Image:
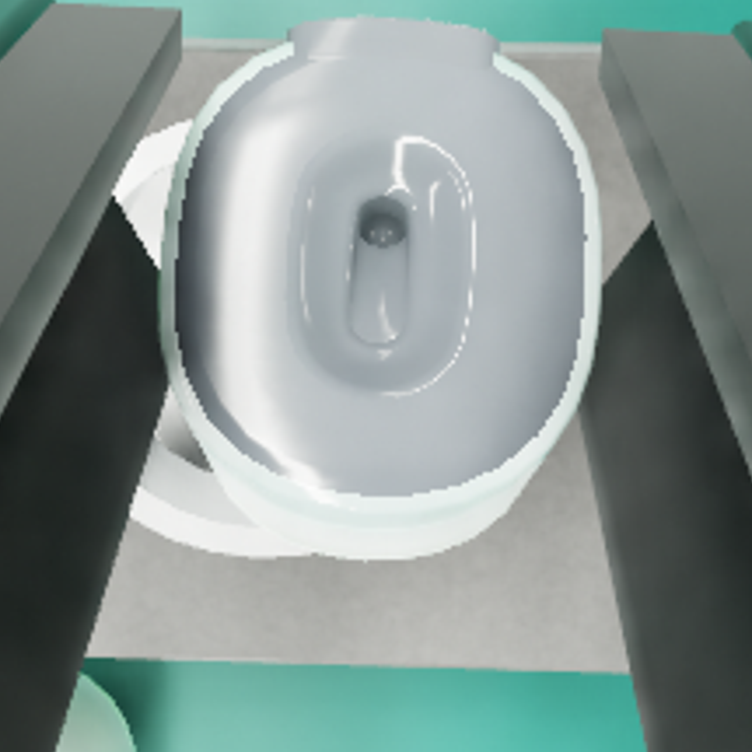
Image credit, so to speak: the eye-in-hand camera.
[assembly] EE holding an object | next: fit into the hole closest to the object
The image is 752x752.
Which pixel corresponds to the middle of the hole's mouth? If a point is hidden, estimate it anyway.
[260, 341]
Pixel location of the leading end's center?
[374, 367]
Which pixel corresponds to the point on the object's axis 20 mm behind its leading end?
[377, 315]
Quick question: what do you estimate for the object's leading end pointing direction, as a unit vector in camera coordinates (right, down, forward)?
[0.00, 0.15, 0.99]
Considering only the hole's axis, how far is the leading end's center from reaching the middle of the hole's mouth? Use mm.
Unclear from nearly end-on: roughly 0 to 14 mm. A look from the side would help.
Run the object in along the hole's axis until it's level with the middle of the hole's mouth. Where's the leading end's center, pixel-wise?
[376, 352]
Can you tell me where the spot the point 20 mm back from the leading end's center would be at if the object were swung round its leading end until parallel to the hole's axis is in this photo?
[364, 429]
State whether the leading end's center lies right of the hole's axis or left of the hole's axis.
right
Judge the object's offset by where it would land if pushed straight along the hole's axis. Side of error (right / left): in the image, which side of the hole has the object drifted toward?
Right
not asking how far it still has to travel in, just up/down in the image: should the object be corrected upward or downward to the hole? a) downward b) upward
b
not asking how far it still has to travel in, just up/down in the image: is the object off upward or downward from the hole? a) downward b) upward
a
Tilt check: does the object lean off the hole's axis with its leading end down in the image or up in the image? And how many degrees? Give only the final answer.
21.8 degrees down
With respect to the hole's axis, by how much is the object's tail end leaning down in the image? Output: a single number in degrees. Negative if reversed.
-21.8
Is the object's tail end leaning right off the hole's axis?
yes
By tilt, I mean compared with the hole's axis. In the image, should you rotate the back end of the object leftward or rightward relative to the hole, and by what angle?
Leftward, 2.4°
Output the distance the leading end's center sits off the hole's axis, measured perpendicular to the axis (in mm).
9
